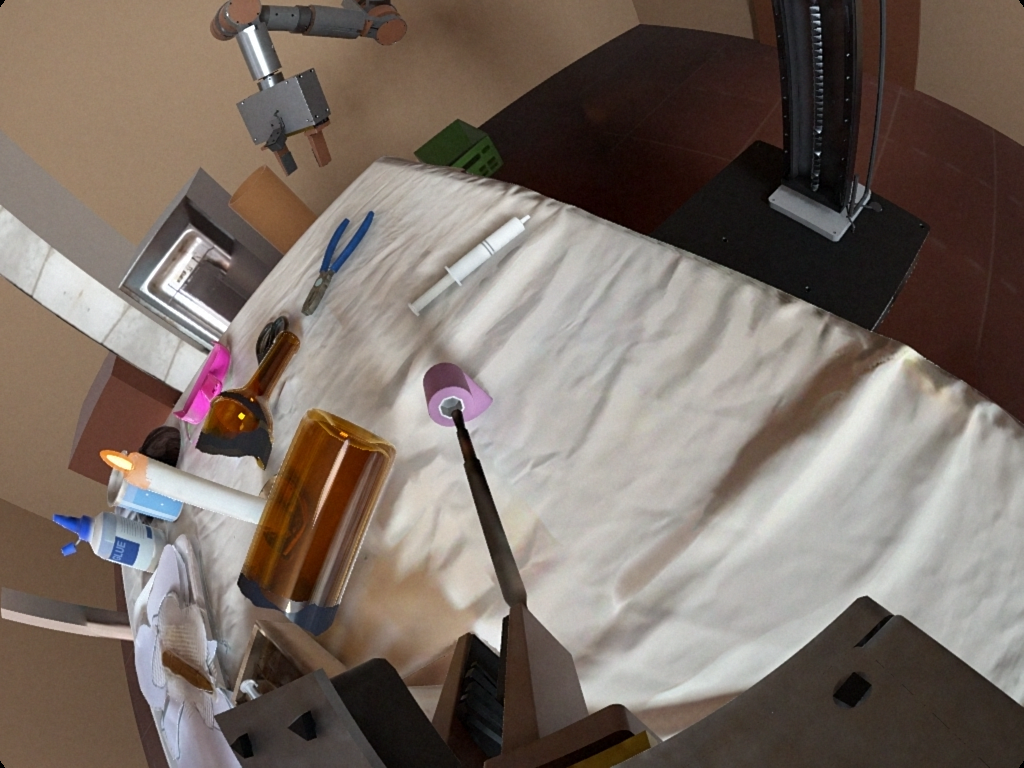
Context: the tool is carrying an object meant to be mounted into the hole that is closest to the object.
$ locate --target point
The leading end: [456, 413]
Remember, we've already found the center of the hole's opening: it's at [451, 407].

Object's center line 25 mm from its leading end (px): [464, 438]
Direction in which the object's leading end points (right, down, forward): [-0.26, -0.47, 0.84]
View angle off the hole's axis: 33 deg
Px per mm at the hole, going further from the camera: 1.5
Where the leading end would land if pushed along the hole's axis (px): [455, 409]
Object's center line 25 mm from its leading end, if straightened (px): [464, 438]

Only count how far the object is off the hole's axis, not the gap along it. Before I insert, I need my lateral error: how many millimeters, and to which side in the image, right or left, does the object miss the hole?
2 mm, right

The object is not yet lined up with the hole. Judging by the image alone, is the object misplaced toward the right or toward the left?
Toward the right

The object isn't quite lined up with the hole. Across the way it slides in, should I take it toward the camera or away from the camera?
toward

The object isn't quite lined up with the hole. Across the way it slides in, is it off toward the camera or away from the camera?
away

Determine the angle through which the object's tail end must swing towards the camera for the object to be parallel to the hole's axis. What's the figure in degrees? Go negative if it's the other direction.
0

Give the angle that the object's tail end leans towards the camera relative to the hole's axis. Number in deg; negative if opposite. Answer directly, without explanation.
0
